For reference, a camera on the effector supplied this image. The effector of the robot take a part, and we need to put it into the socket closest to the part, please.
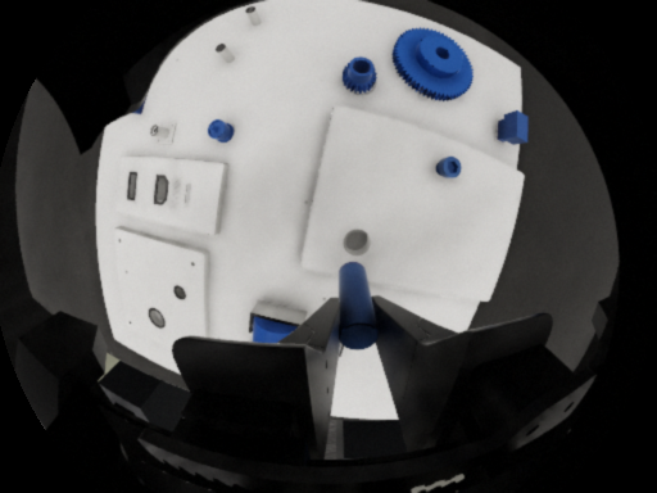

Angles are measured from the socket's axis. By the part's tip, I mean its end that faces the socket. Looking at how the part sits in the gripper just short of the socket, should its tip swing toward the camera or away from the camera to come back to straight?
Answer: Its tip should swing 10° away from the camera.
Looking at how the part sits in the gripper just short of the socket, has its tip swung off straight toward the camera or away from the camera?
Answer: Its tip has swung 10° toward the camera.
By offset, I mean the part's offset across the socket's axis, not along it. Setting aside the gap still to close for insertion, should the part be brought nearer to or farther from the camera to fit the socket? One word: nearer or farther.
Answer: nearer
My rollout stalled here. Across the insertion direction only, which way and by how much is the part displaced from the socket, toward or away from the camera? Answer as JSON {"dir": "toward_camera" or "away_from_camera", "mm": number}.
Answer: {"dir": "away_from_camera", "mm": 13}
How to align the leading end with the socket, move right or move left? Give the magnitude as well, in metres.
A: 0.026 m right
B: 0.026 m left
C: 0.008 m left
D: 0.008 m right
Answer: D
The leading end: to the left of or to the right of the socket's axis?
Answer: Left
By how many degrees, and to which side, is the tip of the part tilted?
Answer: 4° to the right
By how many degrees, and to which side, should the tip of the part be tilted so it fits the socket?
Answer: 4° to the left
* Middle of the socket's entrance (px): x=356, y=242
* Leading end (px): x=352, y=273
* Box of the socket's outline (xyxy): [343, 229, 370, 255]
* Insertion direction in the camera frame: [0.02, -0.24, 0.97]
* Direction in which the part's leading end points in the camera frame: [0.03, -0.42, 0.91]
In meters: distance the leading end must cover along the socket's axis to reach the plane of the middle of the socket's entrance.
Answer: Unclear from nearly end-on: probably 0.013 to 0.028 m. A side view would help.
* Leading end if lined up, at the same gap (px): x=359, y=248
